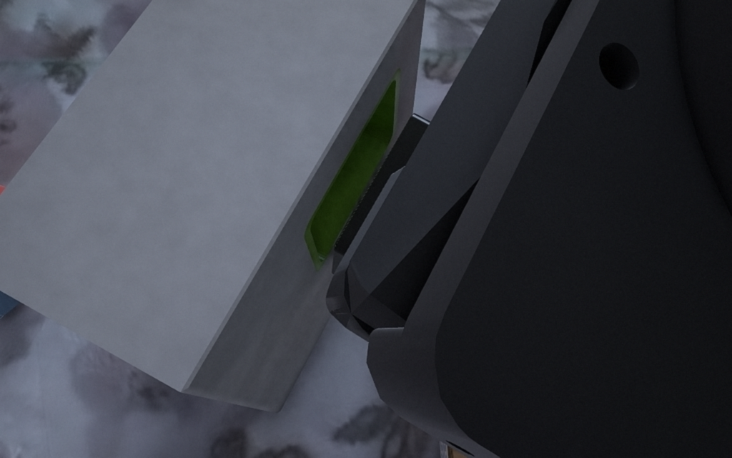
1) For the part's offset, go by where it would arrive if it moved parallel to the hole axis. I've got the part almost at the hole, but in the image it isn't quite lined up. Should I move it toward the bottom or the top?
top

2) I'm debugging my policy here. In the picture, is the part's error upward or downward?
Downward

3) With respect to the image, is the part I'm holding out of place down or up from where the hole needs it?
down

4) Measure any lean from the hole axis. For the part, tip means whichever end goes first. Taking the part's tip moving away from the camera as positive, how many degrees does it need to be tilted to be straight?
5°

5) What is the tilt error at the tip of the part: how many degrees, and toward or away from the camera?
5° toward the camera

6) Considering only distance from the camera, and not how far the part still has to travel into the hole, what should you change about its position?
Move it closer to the camera

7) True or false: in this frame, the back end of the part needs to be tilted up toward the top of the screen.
True
